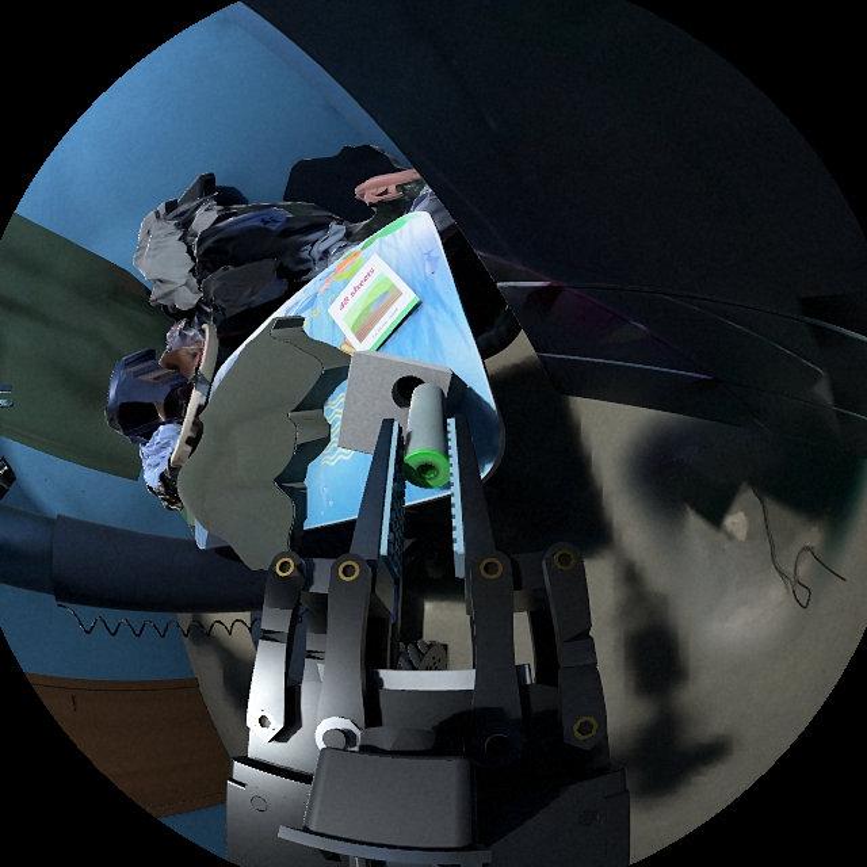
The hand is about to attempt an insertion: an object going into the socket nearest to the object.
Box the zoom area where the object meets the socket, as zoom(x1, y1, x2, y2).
zoom(360, 340, 510, 490)
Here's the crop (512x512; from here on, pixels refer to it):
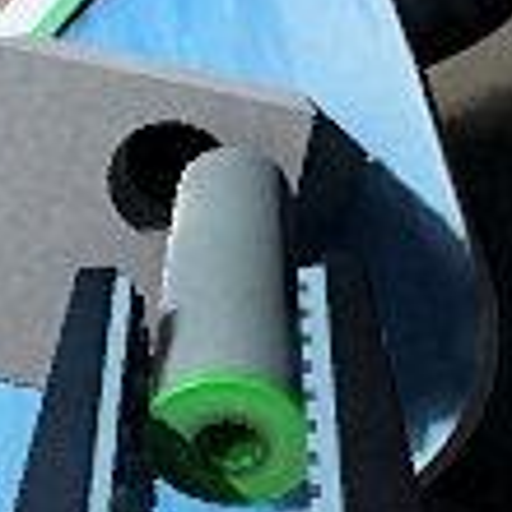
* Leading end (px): (235, 192)
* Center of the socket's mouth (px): (172, 181)
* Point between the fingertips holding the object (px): (227, 346)
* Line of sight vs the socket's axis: 9 deg
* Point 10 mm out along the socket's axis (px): (168, 190)
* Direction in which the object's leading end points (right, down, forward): [0.01, -0.53, 0.85]
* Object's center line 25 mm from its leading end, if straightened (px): (234, 219)
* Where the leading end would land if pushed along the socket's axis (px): (235, 185)
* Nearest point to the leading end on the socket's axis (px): (170, 187)

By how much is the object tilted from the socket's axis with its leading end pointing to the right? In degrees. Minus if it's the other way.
1

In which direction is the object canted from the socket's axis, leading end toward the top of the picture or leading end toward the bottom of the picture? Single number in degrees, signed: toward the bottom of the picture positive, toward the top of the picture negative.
-16

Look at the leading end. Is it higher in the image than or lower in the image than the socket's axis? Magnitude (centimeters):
0.08 cm lower
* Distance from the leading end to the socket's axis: 1.10 cm
